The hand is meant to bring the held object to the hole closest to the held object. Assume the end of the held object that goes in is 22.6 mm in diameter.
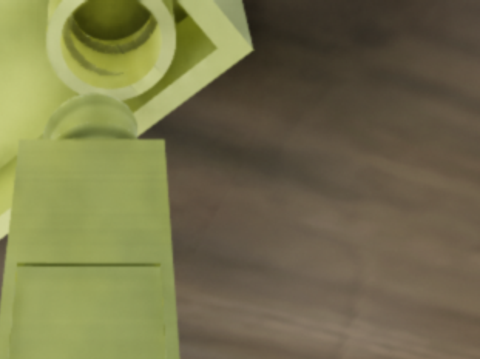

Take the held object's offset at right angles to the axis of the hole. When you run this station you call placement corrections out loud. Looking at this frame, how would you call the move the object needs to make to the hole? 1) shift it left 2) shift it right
2
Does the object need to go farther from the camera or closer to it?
Closer to the camera, by 9.1 mm.
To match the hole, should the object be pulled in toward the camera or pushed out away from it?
Pulled in
